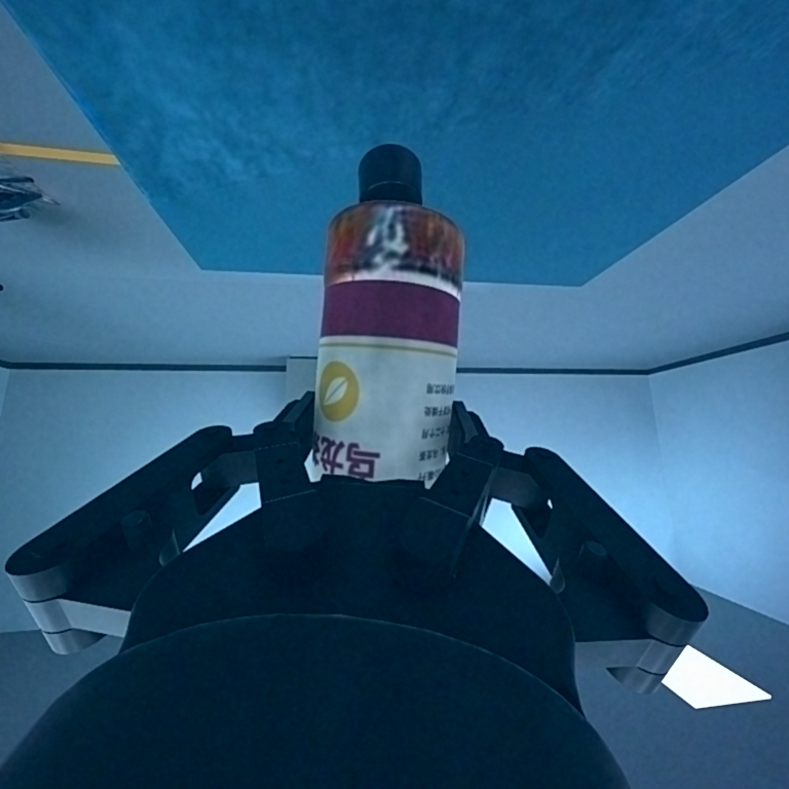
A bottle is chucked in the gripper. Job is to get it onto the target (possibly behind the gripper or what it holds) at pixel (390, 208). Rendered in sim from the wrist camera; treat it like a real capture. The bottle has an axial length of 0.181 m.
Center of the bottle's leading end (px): (396, 234)
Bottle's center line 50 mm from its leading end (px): (387, 341)
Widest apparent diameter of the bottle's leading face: 127 px
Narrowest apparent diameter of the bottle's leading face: 61 px
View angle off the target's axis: 49°
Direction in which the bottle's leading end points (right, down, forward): [0.08, -0.99, -0.06]
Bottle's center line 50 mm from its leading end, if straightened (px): (398, 335)
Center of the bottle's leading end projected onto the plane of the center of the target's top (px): (395, 207)
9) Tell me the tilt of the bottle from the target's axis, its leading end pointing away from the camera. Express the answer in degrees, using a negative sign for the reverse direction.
-13
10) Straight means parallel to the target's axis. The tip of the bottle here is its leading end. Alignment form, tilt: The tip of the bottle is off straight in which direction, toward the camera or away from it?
The tip is off straight by 13° toward the camera.
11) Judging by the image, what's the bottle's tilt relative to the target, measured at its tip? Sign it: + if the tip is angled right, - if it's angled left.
6°
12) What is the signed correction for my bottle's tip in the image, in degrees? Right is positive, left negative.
-6°
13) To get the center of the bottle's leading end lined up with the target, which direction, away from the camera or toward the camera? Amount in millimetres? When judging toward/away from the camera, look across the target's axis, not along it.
Away, 0.2 mm
